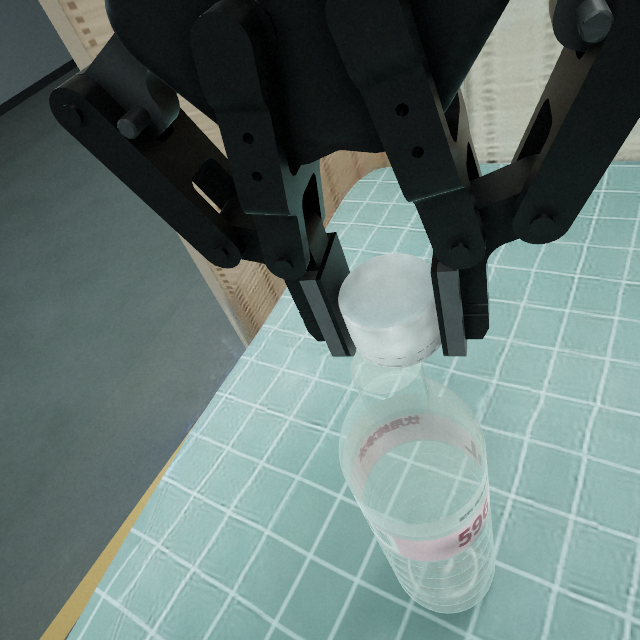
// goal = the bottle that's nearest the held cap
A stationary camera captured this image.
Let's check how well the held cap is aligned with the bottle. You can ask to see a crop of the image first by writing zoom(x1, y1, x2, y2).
zoom(320, 280, 500, 460)
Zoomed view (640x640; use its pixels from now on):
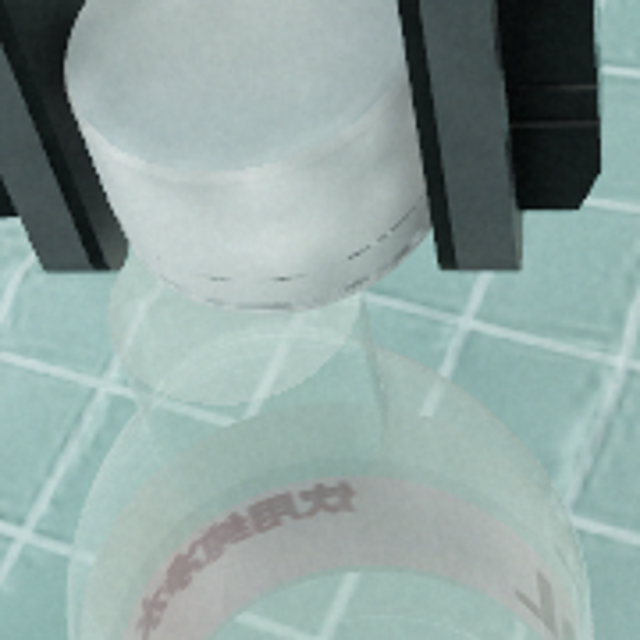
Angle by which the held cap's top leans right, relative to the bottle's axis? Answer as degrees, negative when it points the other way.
-2
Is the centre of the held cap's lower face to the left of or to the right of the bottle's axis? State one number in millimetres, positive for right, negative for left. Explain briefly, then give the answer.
Leading end at (281, 177), bottle at (232, 298)
Gap along the axis ≈ 18.2 mm
Pushed straight on, it lands at (310, 296)
Its miss has a component of 76.4 px right
Scale that way ≈ 9.96 px/mm
Offset = 76.4 / 9.96 = 7.7 mm
So: 7.7
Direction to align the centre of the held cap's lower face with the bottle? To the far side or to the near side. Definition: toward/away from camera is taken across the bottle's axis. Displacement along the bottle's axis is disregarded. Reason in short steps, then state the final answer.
Leading end at (281, 177), bottle at (232, 298)
Gap along the axis ≈ 18.2 mm
Pushed straight on, it lands at (310, 296)
Its miss has a component of 17.6 px to the near side
Scale that way ≈ 7.74 px/mm
Offset = 17.6 / 7.74 = 2.3 mm
So: Far side
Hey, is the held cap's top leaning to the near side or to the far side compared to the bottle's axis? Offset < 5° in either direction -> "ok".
ok
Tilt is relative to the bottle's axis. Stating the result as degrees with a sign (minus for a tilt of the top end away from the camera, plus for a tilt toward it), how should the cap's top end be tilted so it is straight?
-4°
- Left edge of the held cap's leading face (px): (123, 222)
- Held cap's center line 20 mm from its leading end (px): (238, 35)
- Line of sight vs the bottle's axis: 39°
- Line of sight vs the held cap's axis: 39°
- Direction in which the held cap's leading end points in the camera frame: [0.30, 0.62, 0.73]
